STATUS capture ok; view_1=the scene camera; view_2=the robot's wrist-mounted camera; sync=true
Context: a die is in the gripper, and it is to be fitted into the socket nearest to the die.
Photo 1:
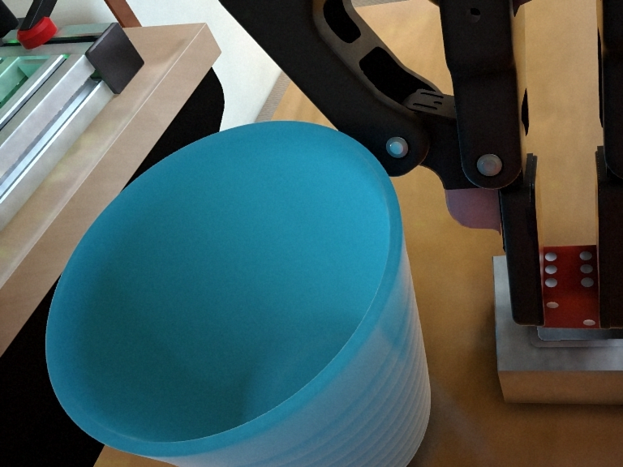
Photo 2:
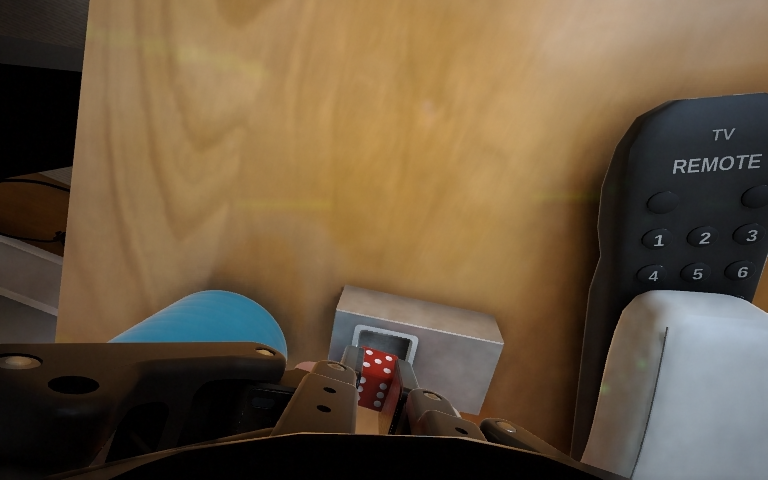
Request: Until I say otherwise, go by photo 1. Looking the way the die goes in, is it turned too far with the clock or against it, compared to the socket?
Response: With it
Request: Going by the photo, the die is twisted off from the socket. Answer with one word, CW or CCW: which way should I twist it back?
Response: CCW
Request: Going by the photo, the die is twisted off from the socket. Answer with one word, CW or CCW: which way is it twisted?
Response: CW
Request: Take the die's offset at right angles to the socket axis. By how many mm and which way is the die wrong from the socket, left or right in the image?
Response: 1.6 mm left
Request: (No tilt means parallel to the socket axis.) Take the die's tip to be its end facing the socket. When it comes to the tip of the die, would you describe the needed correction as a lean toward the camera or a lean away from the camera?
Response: Away
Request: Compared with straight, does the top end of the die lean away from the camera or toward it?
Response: away
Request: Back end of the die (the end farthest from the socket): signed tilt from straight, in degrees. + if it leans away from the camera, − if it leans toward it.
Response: 3°
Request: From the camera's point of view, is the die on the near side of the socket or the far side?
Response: The near side.
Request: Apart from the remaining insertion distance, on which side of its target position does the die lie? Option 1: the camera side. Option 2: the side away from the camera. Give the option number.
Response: 1
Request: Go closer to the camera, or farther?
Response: Farther.
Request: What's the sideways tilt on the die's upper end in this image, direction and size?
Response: Left, 2°
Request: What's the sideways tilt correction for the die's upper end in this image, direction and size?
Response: Right, 2°
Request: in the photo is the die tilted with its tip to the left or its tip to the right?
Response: right
